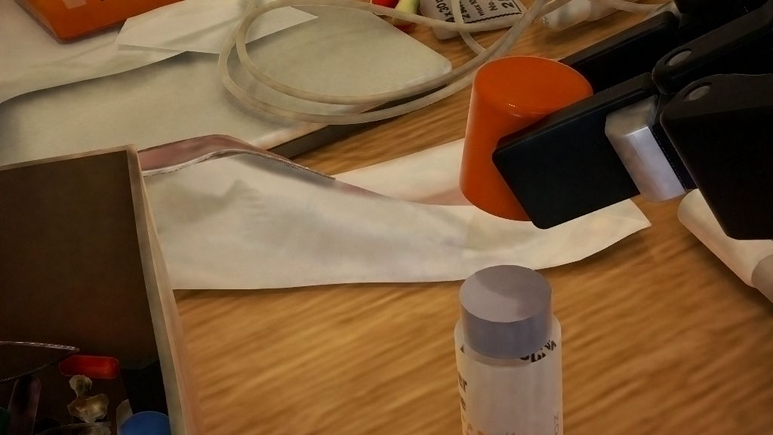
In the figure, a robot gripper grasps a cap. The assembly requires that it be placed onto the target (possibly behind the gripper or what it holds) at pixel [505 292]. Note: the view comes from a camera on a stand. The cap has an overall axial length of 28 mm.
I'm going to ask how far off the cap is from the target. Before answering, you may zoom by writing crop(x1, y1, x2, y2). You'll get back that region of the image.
crop(363, 0, 773, 410)
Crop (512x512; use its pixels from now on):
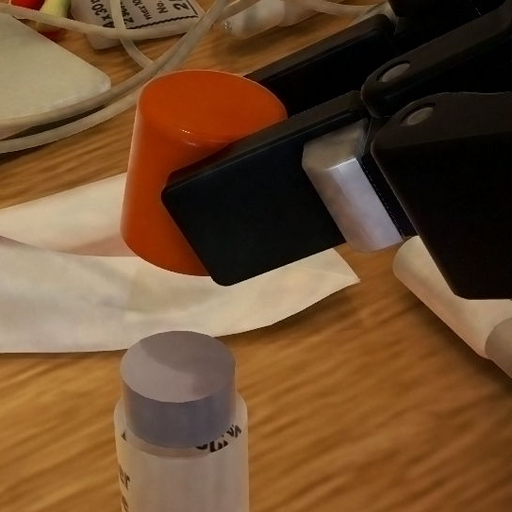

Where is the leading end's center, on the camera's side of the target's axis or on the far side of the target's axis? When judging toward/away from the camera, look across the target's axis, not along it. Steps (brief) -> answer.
Leading end at [191, 234], target at [177, 365]
Gap along the axis ≈ 20.1 mm
Pushed straight on, it lands at [194, 322]
Its miss has a component of 41.6 px away from the camera
Scale that way ≈ 3.23 px/mm
Offset = 41.6 / 3.23 = 12.9 mm
=> Far side

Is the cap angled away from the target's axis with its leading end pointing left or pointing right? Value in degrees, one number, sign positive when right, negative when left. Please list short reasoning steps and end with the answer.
Leading end at [191, 234]
20 mm back along its center line: [207, 141]
If it were straight, that would be at [187, 139]
The difference has a component of 20.4 px right
At about 5.73 px/mm, that's 20.4 / 5.73 = 3.6 mm
Its upper end leans asin(3.6 / 20) = 10° that way, so its leading end points left
=> -10

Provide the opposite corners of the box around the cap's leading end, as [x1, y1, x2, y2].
[119, 195, 263, 277]

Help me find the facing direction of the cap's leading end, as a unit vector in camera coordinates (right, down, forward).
[-0.08, 0.81, 0.59]

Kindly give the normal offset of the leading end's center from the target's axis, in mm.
13.4 mm
